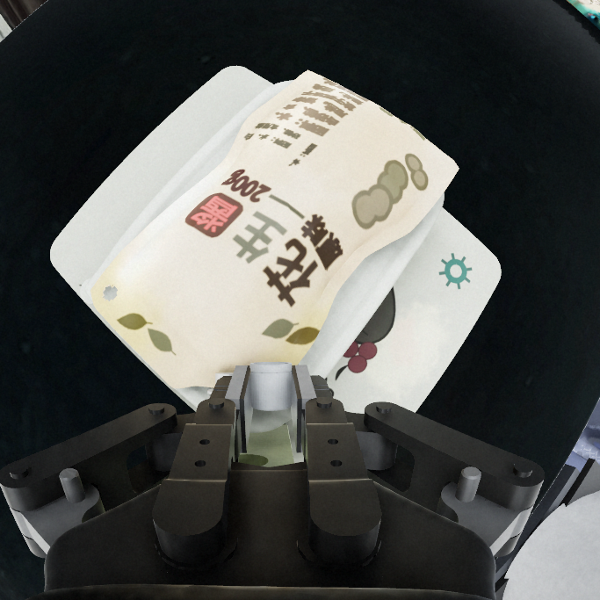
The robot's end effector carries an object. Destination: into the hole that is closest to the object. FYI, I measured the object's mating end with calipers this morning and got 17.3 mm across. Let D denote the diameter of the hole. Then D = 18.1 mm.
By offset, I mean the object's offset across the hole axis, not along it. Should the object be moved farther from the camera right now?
No

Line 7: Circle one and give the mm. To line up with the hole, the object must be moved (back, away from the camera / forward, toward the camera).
Forward, toward the camera, 3.3 mm

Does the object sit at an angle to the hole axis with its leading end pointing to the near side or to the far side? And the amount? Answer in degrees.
far side, 1°

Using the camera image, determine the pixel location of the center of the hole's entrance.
[246, 460]

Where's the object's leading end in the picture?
[271, 407]

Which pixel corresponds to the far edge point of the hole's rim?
[247, 454]

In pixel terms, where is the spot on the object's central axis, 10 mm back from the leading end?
[271, 384]

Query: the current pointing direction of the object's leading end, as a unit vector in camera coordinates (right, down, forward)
[0.01, 0.99, -0.16]

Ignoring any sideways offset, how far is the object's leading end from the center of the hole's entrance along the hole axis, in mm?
22.7 mm

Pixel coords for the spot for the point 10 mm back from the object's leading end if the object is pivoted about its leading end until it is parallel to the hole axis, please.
[271, 384]

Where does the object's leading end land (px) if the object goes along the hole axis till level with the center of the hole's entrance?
[272, 458]

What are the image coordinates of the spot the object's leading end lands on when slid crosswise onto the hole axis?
[245, 409]

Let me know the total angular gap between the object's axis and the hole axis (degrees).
1°
